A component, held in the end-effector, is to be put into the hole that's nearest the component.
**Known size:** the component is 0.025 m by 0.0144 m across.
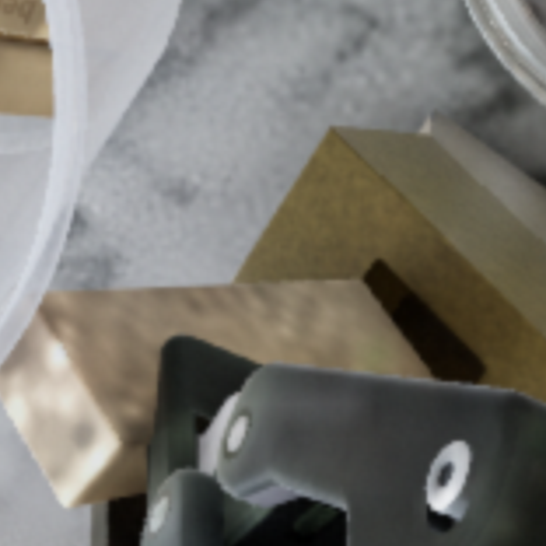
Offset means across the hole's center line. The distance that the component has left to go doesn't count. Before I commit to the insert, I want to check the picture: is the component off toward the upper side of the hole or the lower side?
It's off toward the lower side in the picture.
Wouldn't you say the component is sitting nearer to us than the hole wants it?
No
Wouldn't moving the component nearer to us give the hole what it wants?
Yes
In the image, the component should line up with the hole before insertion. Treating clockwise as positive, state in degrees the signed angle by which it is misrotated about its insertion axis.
+8°
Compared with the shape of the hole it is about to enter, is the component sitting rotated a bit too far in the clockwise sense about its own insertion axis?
Yes
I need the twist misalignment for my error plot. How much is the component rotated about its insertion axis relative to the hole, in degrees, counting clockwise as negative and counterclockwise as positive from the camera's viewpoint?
-8°
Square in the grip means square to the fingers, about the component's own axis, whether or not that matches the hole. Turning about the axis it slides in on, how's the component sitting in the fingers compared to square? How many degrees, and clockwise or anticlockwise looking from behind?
9 degrees clockwise
